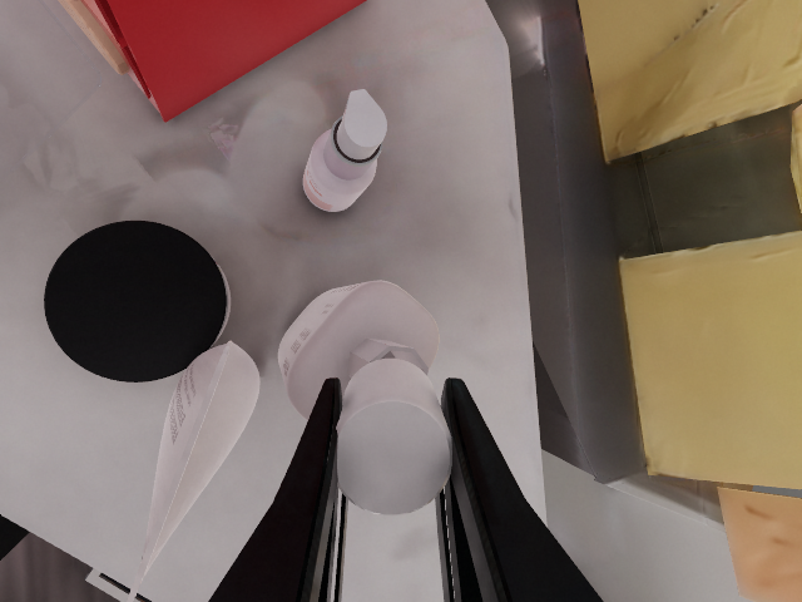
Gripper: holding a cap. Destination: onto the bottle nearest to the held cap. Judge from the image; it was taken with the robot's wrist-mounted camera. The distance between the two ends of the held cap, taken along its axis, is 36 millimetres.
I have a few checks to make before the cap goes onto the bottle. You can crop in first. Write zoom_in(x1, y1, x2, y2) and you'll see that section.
zoom_in(260, 250, 540, 530)
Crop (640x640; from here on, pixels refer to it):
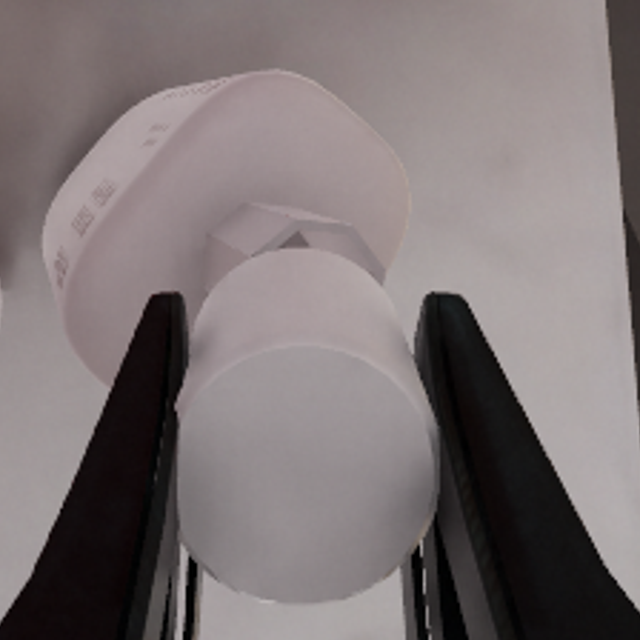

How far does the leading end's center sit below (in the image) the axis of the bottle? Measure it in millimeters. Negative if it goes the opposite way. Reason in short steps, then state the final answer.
Leading end at (297, 352), bottle at (315, 292)
Gap along the axis ≈ 13.3 mm
Pushed straight on, it lands at (271, 331)
Its miss has a component of 36.2 px down in the image
Scale that way ≈ 7.41 px/mm
Offset = 36.2 / 7.41 = 4.9 mm
Answer: 4.9

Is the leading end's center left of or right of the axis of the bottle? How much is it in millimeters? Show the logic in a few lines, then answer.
Leading end at (297, 352), bottle at (315, 292)
Gap along the axis ≈ 13.3 mm
Pushed straight on, it lands at (271, 331)
Its miss has a component of 44.5 px left
Scale that way ≈ 7.15 px/mm
Offset = 44.5 / 7.15 = 6.2 mm
Answer: Left, 6.2 mm

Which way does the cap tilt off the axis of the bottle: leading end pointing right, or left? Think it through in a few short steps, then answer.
Leading end at (297, 352)
30 mm back along its center line: (301, 448)
If it were straight, that would be at (384, 421)
The difference has a component of 79.8 px left
At about 10.23 px/mm, that's 79.8 / 10.23 = 7.8 mm
Its back end leans asin(7.8 / 30) = 15° that way, so its leading end points right
Answer: Right

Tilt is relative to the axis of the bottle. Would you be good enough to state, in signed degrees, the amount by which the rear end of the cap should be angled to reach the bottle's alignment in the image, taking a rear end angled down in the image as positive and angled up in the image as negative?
-4°
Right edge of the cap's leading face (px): (404, 354)
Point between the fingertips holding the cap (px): (297, 336)
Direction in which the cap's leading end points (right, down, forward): [-0.03, -0.07, 1.00]
